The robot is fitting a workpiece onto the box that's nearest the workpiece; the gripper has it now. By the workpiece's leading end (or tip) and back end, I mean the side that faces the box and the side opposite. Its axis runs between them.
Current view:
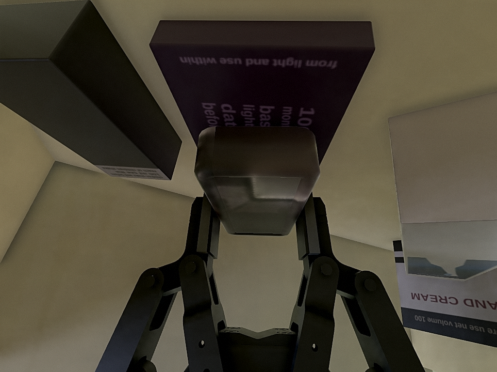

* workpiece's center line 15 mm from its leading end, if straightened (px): (254, 206)
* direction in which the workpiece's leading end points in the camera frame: [0.03, -0.91, 0.42]
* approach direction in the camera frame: [0.12, -0.91, 0.39]
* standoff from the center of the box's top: 6 mm
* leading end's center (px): (257, 182)
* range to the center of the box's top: 12.6 cm

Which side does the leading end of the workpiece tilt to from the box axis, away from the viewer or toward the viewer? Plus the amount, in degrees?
2 deg away

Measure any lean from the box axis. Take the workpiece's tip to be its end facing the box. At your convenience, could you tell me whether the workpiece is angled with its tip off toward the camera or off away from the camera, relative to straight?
Away
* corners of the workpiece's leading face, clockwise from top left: (198, 123), (318, 123), (286, 210), (229, 209)
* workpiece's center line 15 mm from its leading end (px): (257, 206)

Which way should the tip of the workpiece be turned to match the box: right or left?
Right

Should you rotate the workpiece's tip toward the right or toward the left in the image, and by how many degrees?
Toward the right, 5°
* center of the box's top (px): (258, 168)

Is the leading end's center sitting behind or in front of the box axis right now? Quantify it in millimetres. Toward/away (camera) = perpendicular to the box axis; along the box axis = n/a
7 mm behind

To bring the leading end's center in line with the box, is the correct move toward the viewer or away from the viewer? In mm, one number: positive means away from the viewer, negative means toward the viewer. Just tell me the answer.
-7
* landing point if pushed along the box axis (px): (258, 173)
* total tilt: 5 deg
